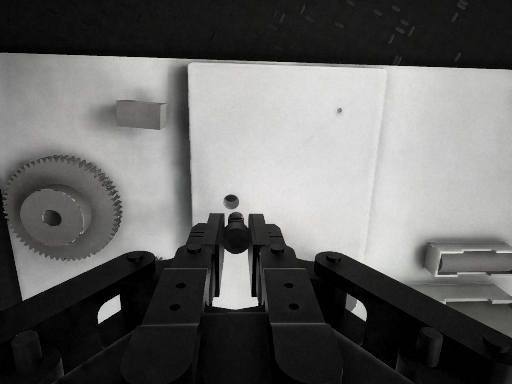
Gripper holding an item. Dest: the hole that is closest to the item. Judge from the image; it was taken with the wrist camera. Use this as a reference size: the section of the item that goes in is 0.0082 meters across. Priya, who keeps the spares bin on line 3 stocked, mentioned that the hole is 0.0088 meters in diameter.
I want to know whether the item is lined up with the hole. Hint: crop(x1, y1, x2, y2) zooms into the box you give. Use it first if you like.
crop(180, 190, 280, 290)
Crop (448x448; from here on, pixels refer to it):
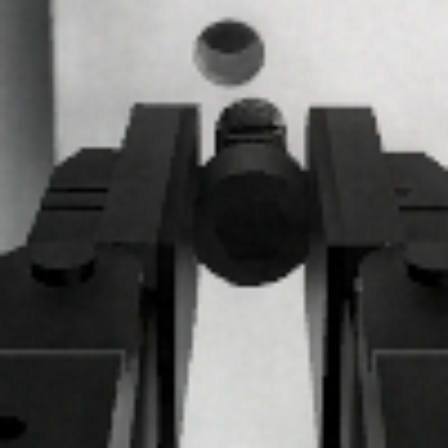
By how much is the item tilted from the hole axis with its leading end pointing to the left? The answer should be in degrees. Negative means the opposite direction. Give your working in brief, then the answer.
Leading end at (250, 129)
20 mm back along its center line: (252, 197)
If it were straight, that would be at (253, 198)
The difference has a component of 0.8 px to the left
At about 9.53 px/mm, that's 0.8 / 9.53 = 0.1 mm
Its rear end leans asin(0.1 / 20) = 0° that way
Answer: 0
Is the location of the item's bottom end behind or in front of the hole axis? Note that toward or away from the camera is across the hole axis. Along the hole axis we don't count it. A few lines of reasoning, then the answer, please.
Leading end at (250, 129), hole at (228, 54)
Gap along the axis ≈ 18.5 mm
Pushed straight in, it lands at (249, 77)
Its miss has a component of 23.7 px away from the viewer
Scale that way ≈ 7.34 px/mm
Offset = 23.7 / 7.34 = 3.2 mm
Answer: Behind
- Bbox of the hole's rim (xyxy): [193, 20, 263, 86]
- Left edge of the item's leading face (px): (215, 130)
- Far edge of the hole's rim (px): (228, 87)
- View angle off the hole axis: 18 degrees
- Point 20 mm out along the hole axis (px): (227, 108)
